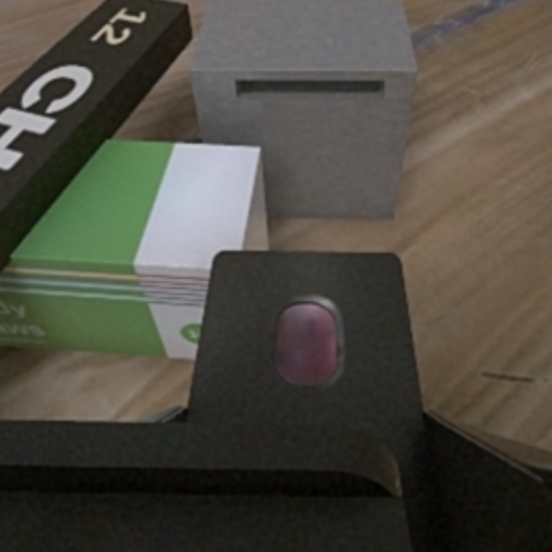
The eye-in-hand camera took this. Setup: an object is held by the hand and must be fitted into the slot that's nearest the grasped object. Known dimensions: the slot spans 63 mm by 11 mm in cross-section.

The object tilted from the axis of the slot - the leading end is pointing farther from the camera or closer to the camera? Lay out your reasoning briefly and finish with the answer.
If it were straight, the object would be seen about 58° from end-on
It's seen about 55° from end-on
Its tail end leans 58 - 55 = 3° closer to the camera, so its leading end points farther from the camera
Answer: farther

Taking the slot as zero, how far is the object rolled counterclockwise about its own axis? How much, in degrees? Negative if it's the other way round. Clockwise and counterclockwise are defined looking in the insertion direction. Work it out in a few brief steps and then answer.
Across its leading end, its midline runs from (217, 257) to (396, 260)
Matched to the slot, that would run from (217, 258) to (396, 259)
So it's rolled about 1° clockwise
Answer: -1

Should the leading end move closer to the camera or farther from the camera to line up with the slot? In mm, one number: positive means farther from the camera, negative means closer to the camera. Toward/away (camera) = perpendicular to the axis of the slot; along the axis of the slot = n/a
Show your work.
Leading end at (307, 258), slot at (310, 90)
Gap along the axis ≈ 74.5 mm
Pushed straight in, it lands at (309, 106)
Its miss has a component of 16.3 px farther from the camera
Scale that way ≈ 1.73 px/mm
Offset = 16.3 / 1.73 = 9.4 mm
Answer: -9.4

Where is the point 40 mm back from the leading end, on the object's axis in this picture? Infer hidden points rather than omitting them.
(305, 384)

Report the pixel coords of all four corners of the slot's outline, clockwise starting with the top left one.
(234, 79), (385, 80), (383, 100), (237, 99)

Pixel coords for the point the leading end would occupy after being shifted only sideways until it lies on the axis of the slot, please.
(307, 242)

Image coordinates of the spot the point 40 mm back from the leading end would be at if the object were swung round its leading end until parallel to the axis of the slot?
(305, 388)
